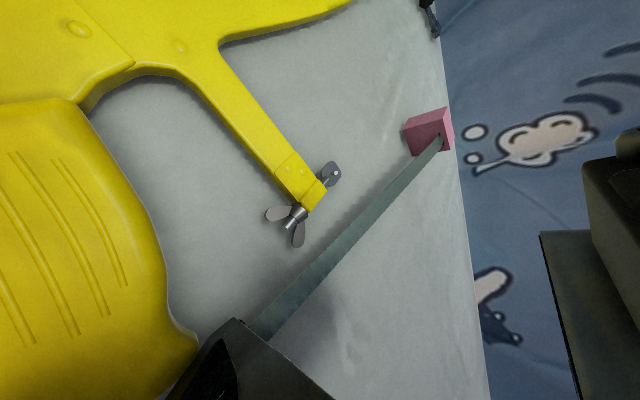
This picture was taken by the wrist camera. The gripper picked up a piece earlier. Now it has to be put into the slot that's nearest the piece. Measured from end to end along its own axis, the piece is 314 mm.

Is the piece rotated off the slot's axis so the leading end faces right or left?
Right
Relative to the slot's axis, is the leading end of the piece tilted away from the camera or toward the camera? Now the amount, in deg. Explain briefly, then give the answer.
Leading end at (440, 140)
50 mm back along its center line: (416, 166)
If it were straight, that would be at (427, 176)
The difference has a component of 6.3 px toward the camera
At about 1.03 px/mm, that's 6.3 / 1.03 = 6.1 mm
Its tail end leans asin(6.1 / 50) = 7° that way, so its leading end points away from the camera
Answer: Away, 7°
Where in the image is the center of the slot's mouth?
(441, 139)
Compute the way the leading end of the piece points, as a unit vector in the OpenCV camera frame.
[0.68, -0.55, 0.49]
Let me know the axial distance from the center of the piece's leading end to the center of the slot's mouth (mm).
2.7 mm
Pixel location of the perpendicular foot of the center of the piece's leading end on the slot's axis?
(440, 140)
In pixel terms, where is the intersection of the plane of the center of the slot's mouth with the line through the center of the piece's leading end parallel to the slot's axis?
(441, 139)
